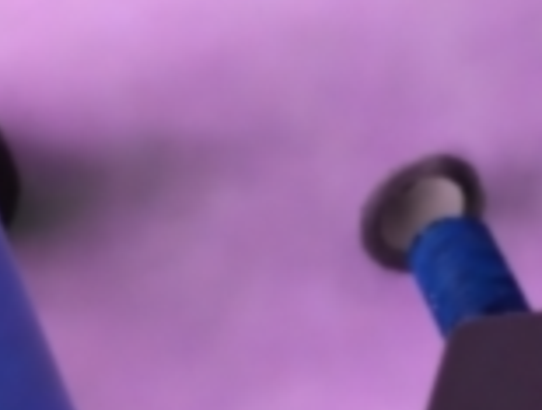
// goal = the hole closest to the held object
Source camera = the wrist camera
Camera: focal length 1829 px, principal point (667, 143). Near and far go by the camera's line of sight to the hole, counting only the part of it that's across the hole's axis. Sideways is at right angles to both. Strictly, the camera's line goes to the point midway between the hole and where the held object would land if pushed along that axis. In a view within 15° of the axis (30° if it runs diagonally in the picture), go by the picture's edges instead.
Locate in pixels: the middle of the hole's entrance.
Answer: (423, 216)
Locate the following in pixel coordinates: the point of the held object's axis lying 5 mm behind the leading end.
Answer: (465, 280)
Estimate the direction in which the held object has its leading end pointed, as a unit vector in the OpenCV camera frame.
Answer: [-0.38, -0.53, 0.75]
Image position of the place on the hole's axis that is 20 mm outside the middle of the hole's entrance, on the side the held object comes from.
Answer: (509, 333)
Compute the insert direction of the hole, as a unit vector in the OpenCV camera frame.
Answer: [-0.48, -0.49, 0.73]
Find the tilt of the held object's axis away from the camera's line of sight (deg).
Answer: 40 degrees
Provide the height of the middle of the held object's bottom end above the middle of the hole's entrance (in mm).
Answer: 8.5 mm
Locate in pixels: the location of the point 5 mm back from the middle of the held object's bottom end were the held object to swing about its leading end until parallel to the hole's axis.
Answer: (471, 277)
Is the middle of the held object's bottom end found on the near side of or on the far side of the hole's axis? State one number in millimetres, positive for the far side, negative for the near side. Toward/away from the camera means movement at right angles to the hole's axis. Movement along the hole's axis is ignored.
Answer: -2.2
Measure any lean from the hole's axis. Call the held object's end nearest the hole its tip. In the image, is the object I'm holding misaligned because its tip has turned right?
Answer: Yes
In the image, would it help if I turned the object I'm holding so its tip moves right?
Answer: No
